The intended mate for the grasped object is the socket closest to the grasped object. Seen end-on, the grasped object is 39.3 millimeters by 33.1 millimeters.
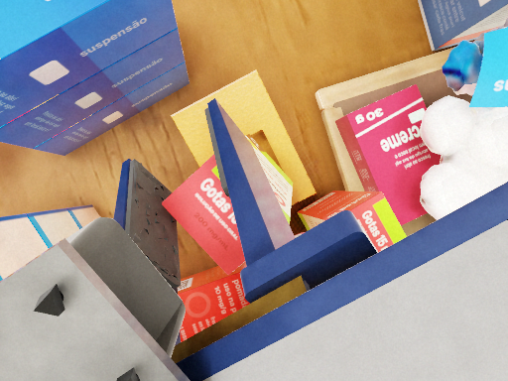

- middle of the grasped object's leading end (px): (250, 176)
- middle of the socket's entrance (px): (252, 171)
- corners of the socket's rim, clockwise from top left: (211, 155), (262, 129), (291, 187), (242, 211)
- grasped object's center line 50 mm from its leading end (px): (238, 193)
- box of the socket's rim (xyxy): [211, 129, 291, 211]
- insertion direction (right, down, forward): [0.00, -0.29, 0.96]
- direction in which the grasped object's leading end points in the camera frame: [0.11, -0.20, 0.97]
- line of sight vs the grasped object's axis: 12°
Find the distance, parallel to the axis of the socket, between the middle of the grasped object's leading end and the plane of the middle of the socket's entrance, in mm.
Unclear from nearly end-on: roughly 0 to 18 mm. A look from the side would help.
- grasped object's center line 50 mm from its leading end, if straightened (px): (249, 202)
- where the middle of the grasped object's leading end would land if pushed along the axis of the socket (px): (250, 173)
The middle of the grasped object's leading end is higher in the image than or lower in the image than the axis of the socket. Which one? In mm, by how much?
lower, 1.5 mm
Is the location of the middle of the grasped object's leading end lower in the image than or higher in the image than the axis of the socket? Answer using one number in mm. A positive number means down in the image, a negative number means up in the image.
1.5
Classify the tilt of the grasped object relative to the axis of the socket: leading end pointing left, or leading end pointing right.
right
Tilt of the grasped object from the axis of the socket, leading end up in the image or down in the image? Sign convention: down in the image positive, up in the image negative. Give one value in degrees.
5
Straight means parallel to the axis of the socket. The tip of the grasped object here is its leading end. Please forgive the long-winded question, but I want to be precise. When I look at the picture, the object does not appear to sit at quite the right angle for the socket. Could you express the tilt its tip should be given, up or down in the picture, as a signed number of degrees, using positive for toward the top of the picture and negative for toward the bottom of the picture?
+5°
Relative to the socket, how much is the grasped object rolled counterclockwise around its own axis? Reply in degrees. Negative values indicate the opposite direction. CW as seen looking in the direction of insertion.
16
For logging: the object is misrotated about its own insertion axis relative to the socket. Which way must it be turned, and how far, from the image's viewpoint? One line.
clockwise 16 degrees
